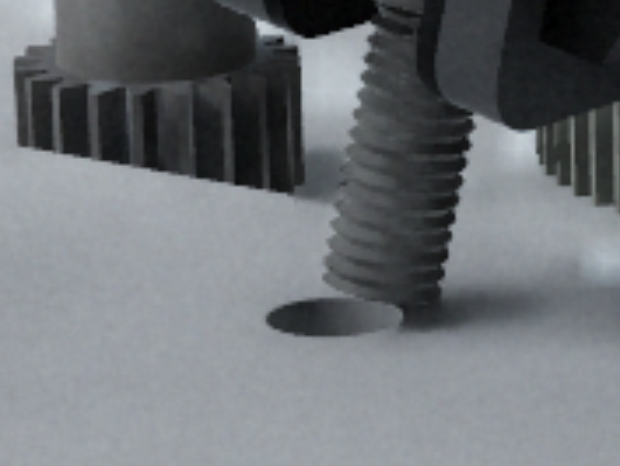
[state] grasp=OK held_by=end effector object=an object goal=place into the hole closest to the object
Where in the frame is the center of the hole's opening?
[334, 315]
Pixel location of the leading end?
[380, 286]
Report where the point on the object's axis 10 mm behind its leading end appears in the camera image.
[408, 144]
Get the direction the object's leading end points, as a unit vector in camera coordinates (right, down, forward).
[-0.19, 0.94, 0.29]
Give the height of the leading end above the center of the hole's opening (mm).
1.9 mm
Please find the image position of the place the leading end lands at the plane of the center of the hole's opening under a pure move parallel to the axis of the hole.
[381, 314]
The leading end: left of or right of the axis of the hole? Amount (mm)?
right, 3.1 mm
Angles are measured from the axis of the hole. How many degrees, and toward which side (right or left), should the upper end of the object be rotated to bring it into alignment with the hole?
13° to the left
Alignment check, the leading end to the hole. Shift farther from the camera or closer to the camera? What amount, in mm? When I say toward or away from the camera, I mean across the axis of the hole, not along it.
farther, 0.1 mm
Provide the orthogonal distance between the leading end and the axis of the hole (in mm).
3.1 mm
